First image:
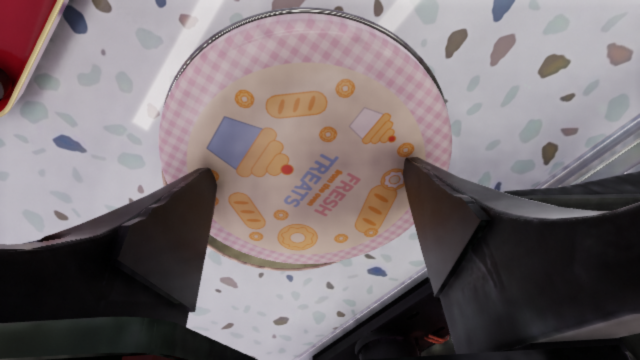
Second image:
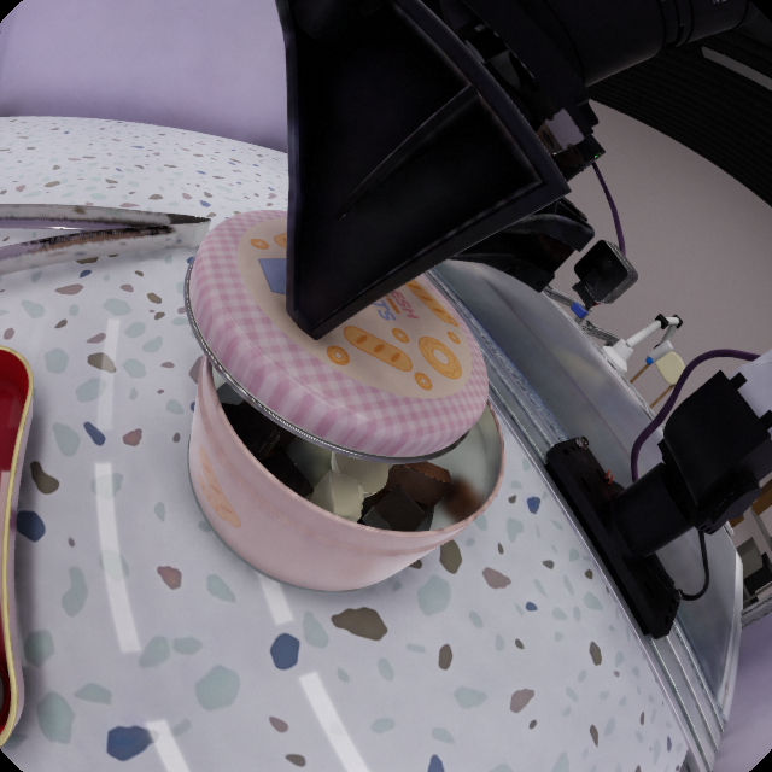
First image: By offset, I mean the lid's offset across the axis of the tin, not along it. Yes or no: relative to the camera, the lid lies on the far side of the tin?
No

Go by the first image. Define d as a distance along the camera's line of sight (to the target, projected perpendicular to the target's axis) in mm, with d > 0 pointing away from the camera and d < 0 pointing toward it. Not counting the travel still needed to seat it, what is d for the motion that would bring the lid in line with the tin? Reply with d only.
25.8

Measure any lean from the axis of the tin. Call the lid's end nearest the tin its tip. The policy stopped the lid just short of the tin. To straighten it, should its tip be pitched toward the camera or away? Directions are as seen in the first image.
Its tip should be pitched away from the camera.

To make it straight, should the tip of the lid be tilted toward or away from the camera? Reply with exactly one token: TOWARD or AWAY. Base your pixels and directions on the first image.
AWAY

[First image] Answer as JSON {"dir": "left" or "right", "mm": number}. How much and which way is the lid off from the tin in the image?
{"dir": "right", "mm": 10.8}

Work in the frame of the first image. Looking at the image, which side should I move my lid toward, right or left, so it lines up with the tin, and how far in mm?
Left, 10.8 mm

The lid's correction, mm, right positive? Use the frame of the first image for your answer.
-10.8 mm
